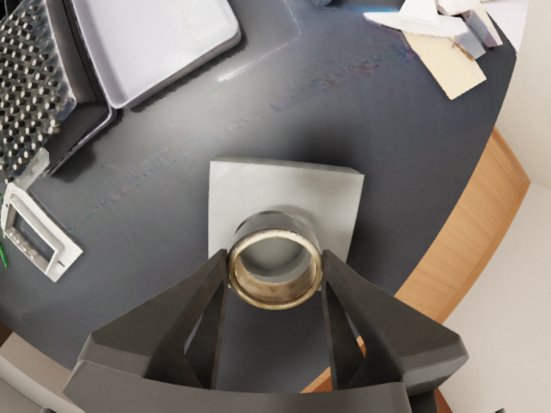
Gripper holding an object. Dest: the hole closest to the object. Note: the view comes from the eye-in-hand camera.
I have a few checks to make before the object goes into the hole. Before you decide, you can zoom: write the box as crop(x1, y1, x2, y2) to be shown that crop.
crop(150, 130, 350, 330)
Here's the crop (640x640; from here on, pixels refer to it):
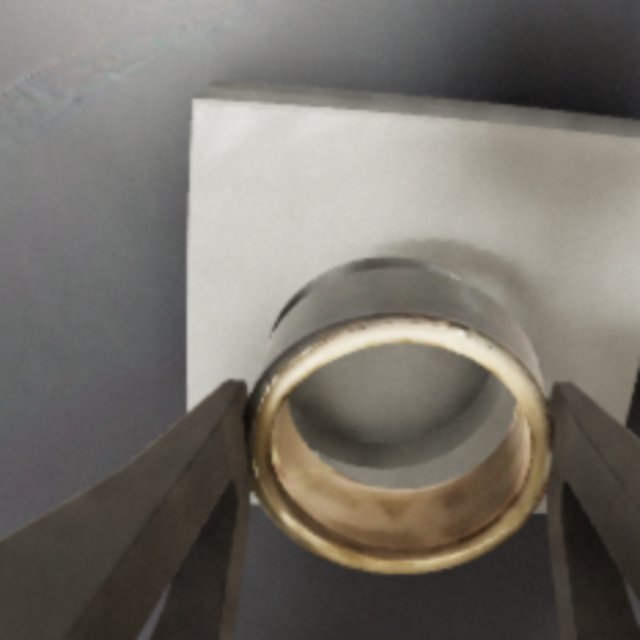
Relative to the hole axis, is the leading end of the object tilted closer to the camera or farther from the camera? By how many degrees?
0°
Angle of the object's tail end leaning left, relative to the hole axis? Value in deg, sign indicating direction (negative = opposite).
5
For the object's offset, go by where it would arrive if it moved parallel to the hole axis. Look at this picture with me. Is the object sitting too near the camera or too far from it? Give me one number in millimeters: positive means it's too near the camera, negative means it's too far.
+10 mm
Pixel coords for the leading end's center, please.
(400, 398)
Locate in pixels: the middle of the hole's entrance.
(387, 369)
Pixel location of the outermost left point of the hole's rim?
(267, 387)
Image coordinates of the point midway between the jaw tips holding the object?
(399, 414)
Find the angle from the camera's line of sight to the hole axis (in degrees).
28°
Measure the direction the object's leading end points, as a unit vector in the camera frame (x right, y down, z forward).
[0.00, -0.33, 0.94]
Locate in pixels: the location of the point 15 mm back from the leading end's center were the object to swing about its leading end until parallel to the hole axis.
(408, 449)
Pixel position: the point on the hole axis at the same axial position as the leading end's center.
(398, 449)
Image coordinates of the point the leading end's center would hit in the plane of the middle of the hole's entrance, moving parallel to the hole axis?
(388, 324)
